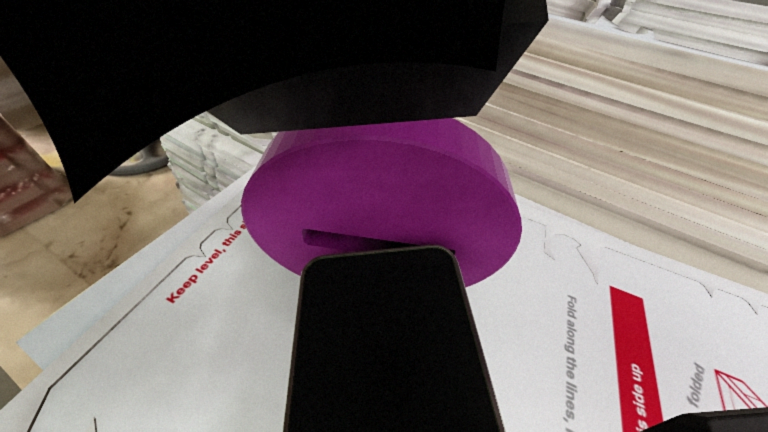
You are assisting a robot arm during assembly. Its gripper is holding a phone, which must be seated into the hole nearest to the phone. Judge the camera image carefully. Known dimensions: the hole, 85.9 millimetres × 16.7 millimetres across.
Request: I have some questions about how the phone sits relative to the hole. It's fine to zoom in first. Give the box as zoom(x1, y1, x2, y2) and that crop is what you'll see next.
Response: zoom(190, 142, 480, 432)
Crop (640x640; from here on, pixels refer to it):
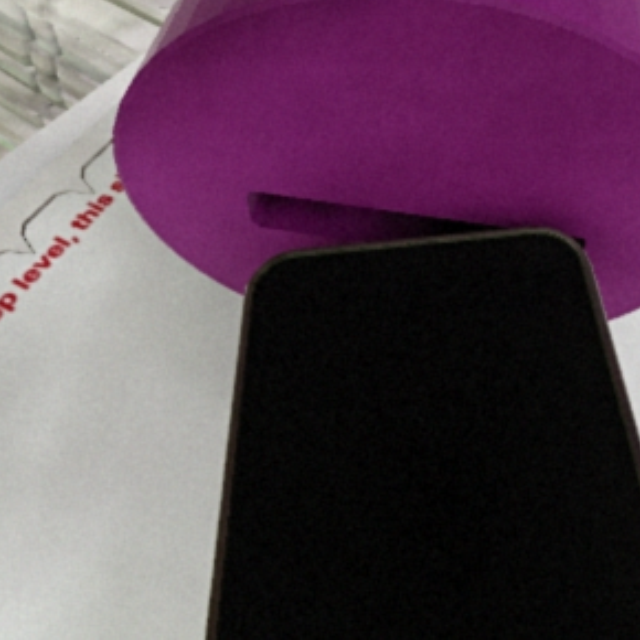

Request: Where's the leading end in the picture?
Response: (415, 244)

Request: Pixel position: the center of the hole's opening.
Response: (416, 232)

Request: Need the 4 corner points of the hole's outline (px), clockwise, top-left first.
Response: (245, 190), (589, 239), (569, 270), (252, 226)

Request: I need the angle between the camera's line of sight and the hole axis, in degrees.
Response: 59

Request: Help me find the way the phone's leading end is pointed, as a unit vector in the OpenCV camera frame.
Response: [-0.08, -0.78, 0.62]

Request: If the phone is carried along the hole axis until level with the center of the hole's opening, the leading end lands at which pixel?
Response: (418, 222)

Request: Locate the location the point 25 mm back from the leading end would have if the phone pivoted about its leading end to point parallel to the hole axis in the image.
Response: (404, 343)

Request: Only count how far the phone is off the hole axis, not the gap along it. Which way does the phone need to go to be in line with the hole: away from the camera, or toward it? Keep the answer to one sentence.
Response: It needs to go away from the camera.

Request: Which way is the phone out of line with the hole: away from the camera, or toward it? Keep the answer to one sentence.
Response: It is out of line toward the camera.

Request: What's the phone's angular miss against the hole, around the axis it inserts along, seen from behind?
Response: 10 degrees counterclockwise

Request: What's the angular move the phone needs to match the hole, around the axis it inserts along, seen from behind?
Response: 10 degrees clockwise

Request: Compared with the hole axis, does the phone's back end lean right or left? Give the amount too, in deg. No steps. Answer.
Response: 10° right

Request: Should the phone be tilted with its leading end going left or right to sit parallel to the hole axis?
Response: right
